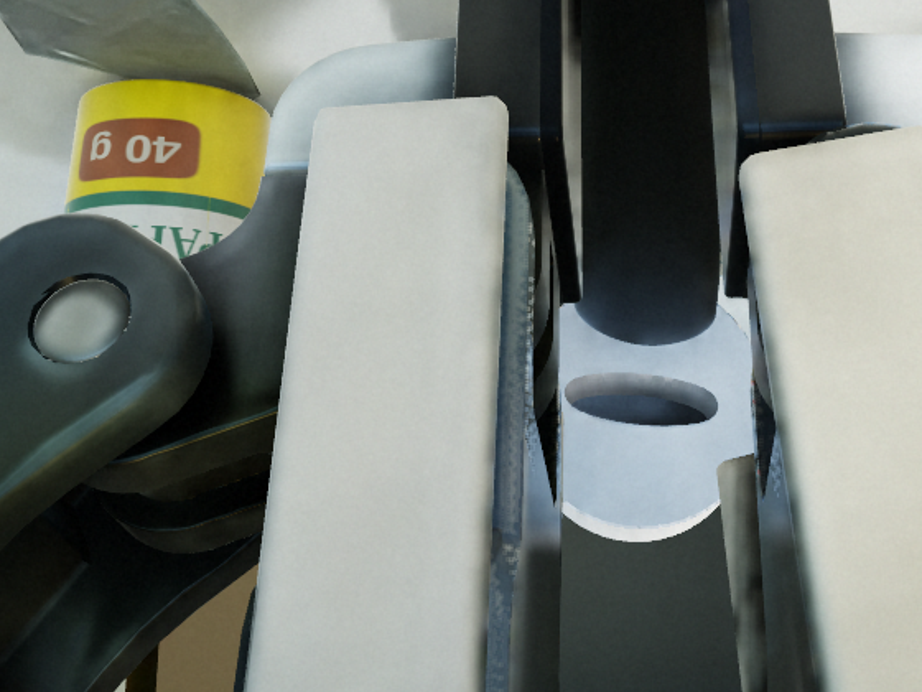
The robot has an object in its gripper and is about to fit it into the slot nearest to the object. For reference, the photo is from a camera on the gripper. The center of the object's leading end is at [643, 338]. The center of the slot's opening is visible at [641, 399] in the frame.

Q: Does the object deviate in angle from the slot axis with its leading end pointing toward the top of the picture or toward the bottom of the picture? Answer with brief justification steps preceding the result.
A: Leading end at [643, 338]
50 mm back along its center line: [647, 155]
If it were straight, that would be at [655, 240]
The difference has a component of 88.2 px toward the top of the picture
At about 8.96 px/mm, that's 88.2 / 8.96 = 9.8 mm
Its back end leans asin(9.8 / 50) = 11° that way, so its leading end points toward the bottom of the picture
Final answer: down

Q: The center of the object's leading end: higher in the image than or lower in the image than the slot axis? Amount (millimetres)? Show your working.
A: Leading end at [643, 338], slot at [641, 399]
Gap along the axis ≈ 12.9 mm
Pushed straight in, it lands at [641, 356]
Its miss has a component of 43.0 px toward the top of the picture
Scale that way ≈ 6.63 px/mm
Offset = 43.0 / 6.63 = 6.5 mm
Final answer: higher, 6.5 mm

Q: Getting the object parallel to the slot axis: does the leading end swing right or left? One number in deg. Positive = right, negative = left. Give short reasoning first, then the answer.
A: Leading end at [643, 338]
50 mm back along its center line: [647, 155]
If it were straight, that would be at [655, 240]
The difference has a component of 7.6 px left
At about 9.41 px/mm, that's 7.6 / 9.41 = 0.8 mm
Its back end leans asin(0.8 / 50) = 1° that way, so its leading end points right
Final answer: -1

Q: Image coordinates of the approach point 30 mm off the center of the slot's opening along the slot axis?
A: [646, 361]

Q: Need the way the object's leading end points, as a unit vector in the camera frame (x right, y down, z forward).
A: [-0.01, 0.47, 0.88]
